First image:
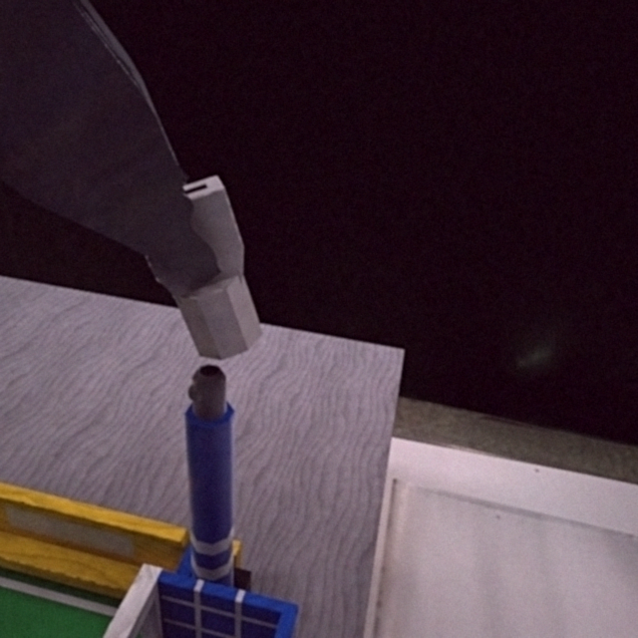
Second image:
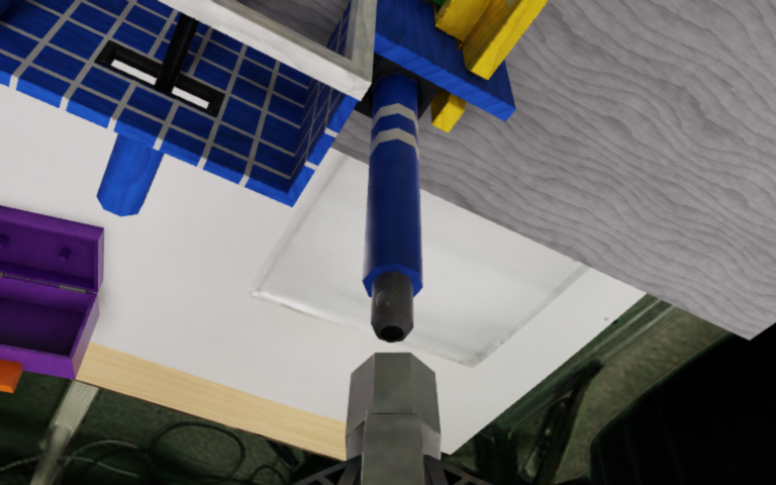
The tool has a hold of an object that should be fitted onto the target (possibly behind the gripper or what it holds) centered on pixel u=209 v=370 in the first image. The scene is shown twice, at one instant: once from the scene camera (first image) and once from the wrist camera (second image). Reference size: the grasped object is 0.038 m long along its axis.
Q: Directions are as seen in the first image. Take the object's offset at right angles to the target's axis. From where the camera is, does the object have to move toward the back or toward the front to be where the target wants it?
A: front

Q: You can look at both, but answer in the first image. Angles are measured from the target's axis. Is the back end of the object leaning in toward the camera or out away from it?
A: toward

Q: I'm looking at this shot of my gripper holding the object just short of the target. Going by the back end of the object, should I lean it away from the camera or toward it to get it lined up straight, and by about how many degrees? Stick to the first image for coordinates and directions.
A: Away from the camera, 2°

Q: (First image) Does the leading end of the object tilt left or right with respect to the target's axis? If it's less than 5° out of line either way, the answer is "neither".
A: Right

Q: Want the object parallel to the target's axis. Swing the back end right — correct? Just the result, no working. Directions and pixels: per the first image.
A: Yes

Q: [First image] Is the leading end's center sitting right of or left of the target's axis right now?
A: Right

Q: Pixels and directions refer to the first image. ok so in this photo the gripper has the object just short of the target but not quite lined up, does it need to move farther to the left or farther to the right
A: farther to the left

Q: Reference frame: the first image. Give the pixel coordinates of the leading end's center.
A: [229, 338]

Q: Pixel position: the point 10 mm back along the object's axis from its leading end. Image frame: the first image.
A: [216, 305]

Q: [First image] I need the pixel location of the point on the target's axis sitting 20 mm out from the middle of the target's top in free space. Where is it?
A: [207, 300]

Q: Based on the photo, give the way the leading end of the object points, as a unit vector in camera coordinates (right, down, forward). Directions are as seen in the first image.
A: [0.21, 0.80, 0.57]

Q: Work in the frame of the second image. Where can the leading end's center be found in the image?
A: [393, 386]

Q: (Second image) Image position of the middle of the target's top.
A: [392, 333]

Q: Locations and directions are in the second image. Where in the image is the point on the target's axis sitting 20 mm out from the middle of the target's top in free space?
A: [390, 422]

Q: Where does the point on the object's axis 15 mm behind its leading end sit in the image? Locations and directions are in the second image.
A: [393, 440]

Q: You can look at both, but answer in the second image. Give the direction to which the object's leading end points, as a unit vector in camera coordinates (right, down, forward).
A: [0.01, -0.43, 0.90]

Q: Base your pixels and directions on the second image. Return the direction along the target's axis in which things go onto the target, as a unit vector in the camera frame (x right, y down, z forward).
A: [0.02, -0.68, 0.73]

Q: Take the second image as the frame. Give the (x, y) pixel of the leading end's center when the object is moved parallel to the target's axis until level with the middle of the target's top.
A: [393, 349]

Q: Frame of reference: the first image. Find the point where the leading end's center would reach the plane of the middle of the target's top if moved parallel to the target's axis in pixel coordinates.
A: [229, 367]

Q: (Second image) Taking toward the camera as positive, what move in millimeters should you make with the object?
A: 5.1 mm
